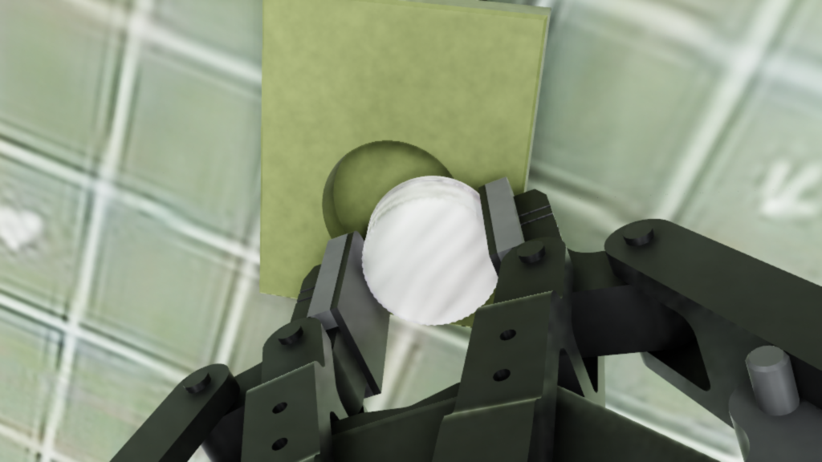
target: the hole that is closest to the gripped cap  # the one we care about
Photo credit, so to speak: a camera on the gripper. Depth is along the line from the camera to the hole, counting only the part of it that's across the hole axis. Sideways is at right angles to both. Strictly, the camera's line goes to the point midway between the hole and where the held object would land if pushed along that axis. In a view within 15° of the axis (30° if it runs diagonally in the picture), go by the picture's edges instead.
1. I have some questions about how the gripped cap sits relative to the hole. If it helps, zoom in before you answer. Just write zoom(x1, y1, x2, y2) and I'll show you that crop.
zoom(260, 10, 670, 420)
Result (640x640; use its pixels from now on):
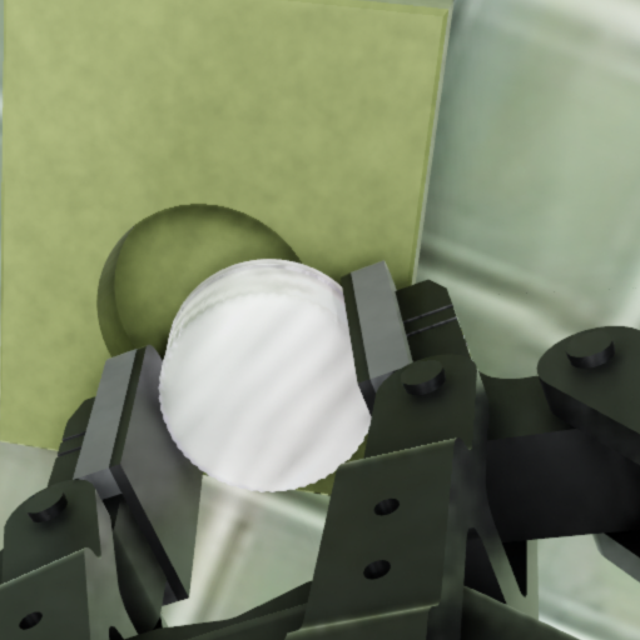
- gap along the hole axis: 2.7 mm
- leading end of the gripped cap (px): (269,355)
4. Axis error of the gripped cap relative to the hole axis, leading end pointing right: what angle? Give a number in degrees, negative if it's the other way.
-8
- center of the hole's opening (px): (205,314)
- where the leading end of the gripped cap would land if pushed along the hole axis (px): (272,349)
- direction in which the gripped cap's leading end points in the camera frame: [0.05, -0.37, 0.93]
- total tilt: 9 degrees
